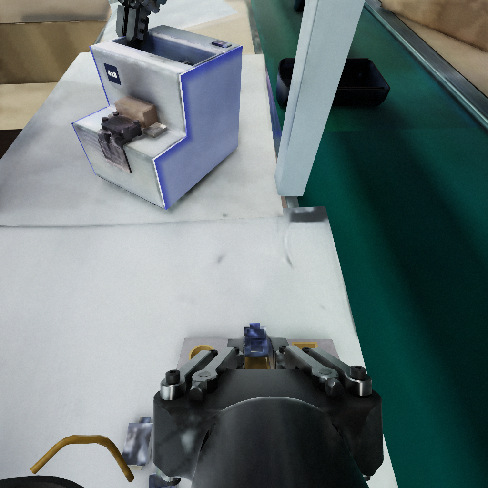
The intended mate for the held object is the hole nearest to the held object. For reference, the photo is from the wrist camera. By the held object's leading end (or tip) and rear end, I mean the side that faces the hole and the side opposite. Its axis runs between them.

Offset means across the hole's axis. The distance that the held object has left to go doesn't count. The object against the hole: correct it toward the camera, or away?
away
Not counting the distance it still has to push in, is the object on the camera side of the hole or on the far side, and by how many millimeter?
On the camera side, 2.4 mm.
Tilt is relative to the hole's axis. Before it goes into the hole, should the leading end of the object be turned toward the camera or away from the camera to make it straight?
away
